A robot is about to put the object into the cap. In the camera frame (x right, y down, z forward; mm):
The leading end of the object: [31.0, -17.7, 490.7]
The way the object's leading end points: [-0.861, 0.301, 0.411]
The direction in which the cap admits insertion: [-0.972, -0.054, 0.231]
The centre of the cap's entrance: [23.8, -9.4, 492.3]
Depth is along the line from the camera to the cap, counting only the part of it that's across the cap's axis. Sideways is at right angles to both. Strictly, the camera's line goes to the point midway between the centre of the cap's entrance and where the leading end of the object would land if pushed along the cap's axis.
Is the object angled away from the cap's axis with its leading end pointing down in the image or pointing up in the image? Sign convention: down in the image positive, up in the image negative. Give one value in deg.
+21
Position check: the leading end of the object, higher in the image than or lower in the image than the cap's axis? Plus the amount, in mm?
Higher, 8.7 mm
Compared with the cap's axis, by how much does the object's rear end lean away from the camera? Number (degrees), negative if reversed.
-12
